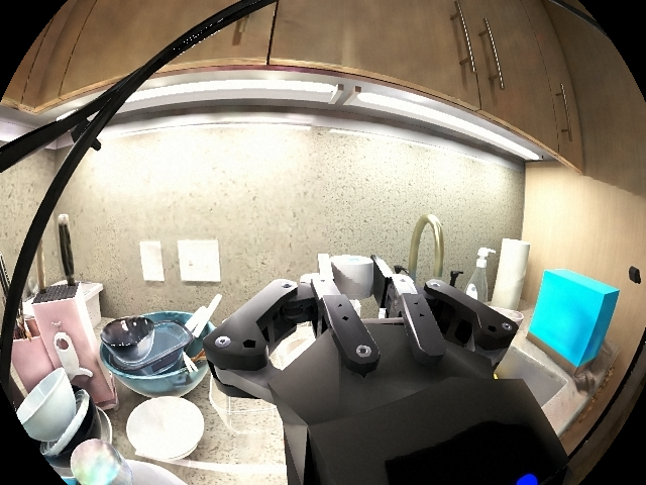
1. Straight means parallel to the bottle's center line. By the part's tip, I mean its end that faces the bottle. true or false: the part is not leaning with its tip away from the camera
true

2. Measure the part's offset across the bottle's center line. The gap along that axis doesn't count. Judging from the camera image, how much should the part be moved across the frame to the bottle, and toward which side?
4.9 mm toward the left
